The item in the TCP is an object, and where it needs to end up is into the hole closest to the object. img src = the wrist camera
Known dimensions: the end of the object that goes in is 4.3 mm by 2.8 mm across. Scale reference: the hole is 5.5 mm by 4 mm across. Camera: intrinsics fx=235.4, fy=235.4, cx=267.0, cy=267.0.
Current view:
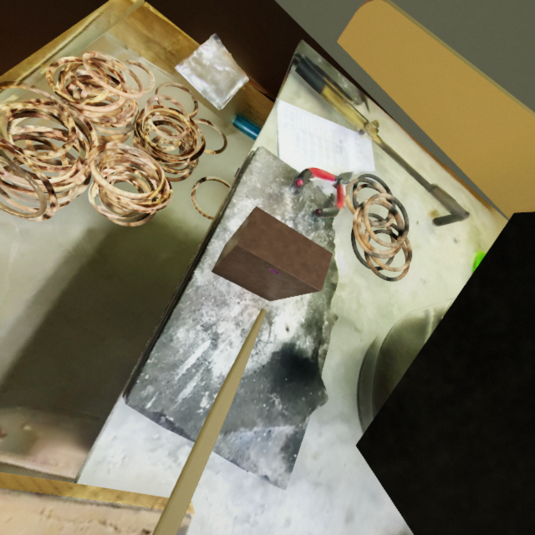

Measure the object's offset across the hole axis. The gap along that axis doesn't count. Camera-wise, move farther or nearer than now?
Farther
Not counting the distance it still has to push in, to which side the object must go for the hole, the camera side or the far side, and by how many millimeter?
To the far side, 6.9 mm.
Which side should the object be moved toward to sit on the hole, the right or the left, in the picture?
left
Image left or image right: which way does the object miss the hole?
Image right
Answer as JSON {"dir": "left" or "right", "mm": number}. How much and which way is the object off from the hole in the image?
{"dir": "right", "mm": 2.3}
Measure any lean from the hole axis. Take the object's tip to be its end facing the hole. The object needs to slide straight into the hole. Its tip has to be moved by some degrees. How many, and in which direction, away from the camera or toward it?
4 degrees, toward the camera.
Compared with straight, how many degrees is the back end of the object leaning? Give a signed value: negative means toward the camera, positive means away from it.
-4°
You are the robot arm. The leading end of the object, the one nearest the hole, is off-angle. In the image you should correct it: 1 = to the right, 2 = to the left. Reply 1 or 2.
2
